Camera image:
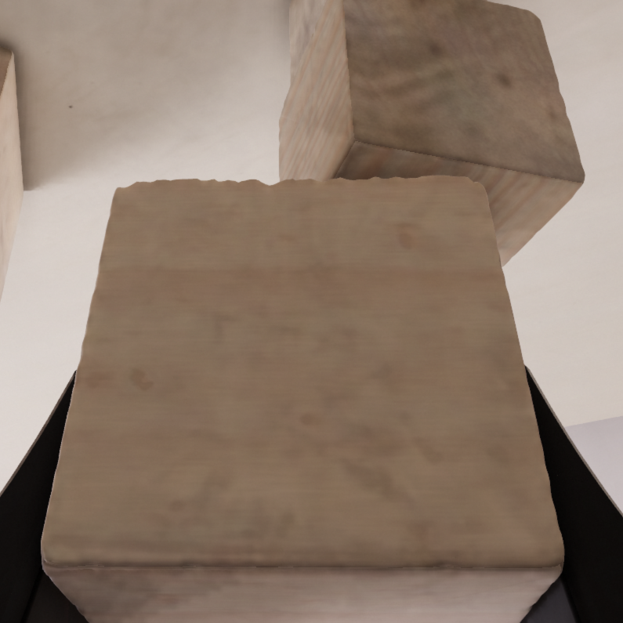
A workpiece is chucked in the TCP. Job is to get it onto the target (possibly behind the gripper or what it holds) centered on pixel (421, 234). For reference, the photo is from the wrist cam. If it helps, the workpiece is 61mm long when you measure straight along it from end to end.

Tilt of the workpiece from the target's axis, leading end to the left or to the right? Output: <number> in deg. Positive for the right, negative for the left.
0

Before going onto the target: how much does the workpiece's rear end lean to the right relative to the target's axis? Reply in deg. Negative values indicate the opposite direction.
0

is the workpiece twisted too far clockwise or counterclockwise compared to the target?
counterclockwise

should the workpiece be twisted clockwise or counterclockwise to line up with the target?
clockwise

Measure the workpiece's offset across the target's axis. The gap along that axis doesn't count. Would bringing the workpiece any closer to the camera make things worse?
Yes

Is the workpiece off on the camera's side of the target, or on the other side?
the camera's side

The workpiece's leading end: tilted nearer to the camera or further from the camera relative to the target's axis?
Further

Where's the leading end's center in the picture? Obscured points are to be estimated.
(298, 283)

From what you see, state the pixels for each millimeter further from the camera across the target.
2.6

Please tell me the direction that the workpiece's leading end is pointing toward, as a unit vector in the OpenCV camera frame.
[0.01, -0.76, 0.64]

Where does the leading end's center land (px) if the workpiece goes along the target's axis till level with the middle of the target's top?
(297, 218)

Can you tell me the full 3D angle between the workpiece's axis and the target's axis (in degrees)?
6 degrees
